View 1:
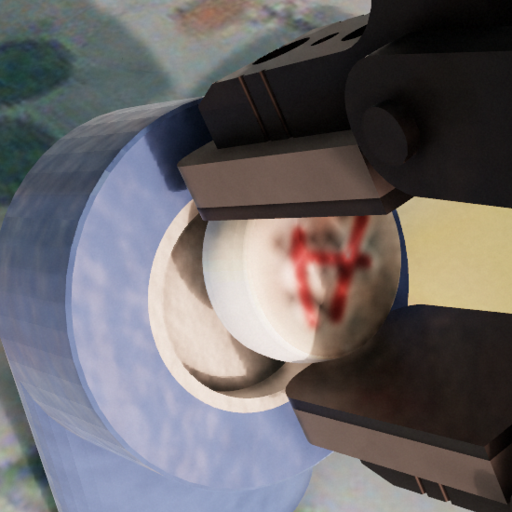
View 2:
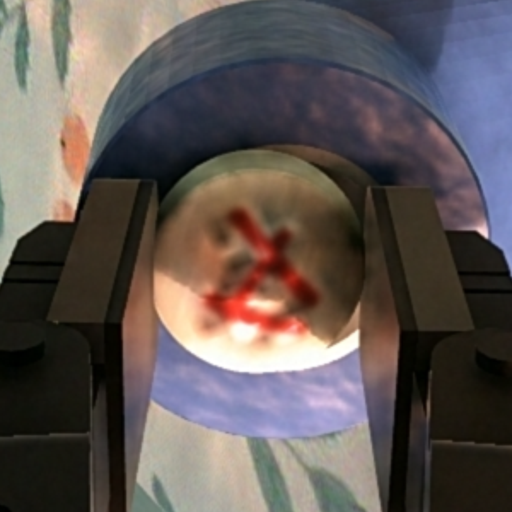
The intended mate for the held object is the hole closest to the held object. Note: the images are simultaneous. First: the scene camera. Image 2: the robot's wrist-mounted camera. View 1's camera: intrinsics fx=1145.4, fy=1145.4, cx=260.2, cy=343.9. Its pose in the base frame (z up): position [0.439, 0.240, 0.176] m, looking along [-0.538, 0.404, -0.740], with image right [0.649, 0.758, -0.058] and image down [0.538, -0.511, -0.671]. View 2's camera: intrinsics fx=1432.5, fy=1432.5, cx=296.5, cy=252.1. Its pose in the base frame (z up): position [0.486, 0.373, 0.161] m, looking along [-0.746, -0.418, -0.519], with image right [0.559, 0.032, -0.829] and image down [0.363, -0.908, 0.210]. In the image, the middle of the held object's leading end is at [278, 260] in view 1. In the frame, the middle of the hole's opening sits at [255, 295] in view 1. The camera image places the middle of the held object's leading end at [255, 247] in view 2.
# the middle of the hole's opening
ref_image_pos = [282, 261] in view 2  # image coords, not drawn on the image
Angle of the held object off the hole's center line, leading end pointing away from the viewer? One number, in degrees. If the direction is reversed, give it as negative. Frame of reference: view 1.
-5
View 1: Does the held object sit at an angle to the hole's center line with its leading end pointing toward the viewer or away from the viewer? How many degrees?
5° toward
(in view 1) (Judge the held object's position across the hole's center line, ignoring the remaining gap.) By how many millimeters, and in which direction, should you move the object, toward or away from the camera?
0.8 mm toward the camera
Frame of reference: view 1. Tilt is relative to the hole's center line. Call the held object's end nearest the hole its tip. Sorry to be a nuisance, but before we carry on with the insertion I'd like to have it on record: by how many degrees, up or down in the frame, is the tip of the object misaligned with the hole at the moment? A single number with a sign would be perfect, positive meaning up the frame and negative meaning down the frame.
-4°
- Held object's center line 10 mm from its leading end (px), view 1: [330, 258]
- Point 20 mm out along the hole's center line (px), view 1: [348, 308]
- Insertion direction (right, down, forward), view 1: [-0.52, -0.11, 0.84]
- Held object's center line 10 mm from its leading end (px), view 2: [256, 275]
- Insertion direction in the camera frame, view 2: [-0.05, -0.42, 0.91]
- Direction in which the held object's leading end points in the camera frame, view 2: [-0.03, -0.31, 0.95]
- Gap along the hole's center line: 0.32 cm
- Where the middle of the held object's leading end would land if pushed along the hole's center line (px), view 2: [255, 235]
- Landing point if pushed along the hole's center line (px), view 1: [264, 259]
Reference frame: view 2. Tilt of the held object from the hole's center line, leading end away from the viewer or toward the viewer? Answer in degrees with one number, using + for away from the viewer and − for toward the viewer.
7
